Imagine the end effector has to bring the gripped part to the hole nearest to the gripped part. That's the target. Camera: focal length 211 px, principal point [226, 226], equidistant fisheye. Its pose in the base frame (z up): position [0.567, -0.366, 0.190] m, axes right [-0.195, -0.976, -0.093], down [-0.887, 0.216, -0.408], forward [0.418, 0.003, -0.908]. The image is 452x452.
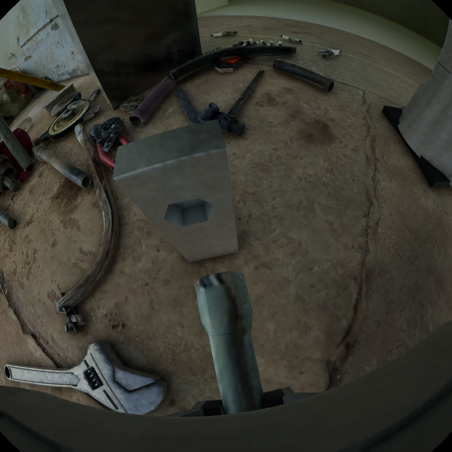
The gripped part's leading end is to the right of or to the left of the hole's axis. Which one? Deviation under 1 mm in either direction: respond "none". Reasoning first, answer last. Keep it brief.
Leading end at [218, 277], hole at [189, 213]
Gap along the axis ≈ 35.7 mm
Pushed straight in, it lands at [207, 219]
Its miss has a component of 16.8 px to the right
Scale that way ≈ 1.73 px/mm
Offset = 16.8 / 1.73 = 9.7 mm
Answer: Right
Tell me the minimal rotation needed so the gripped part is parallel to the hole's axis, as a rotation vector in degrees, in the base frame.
[0, 0, 1]
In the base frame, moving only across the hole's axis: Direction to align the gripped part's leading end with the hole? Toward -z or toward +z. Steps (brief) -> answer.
Move to the right ≈ -9.7 mm, along [0.00, -0.99, -0.13]
Move further from the camera ≈ -10.5 mm, along [0.00, 0.13, -0.99]
z: -9.7 × -0.13 + -10.5 × -0.99 = 11.7 mm
Answer: +z
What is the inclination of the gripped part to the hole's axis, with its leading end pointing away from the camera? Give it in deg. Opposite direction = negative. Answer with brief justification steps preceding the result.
If it were straight, the gripped part would be seen about 79° from end-on
It's seen about 78° from end-on
Its rear end leans 79 - 78 = 1° nearer to the camera, so its leading end points further from the camera
Answer: 1
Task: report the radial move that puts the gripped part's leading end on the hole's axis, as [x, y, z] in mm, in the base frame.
[0.0, 8.2, 11.7]
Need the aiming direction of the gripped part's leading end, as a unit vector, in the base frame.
[1.00, -0.02, -0.01]
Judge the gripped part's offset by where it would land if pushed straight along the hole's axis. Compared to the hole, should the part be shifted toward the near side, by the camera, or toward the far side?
Toward the near side, 10.5 mm.
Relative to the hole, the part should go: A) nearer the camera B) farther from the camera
A
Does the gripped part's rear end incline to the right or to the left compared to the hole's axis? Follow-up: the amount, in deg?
1° left
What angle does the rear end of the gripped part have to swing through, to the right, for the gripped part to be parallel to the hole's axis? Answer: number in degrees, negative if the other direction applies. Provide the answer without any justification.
1
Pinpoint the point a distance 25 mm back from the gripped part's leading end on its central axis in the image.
[227, 323]
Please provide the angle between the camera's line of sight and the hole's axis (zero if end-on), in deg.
60
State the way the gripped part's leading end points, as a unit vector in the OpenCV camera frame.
[-0.18, -0.89, 0.42]
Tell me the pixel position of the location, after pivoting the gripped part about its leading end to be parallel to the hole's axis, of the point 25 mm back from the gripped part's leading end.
[227, 322]
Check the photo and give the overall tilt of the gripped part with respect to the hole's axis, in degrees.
1
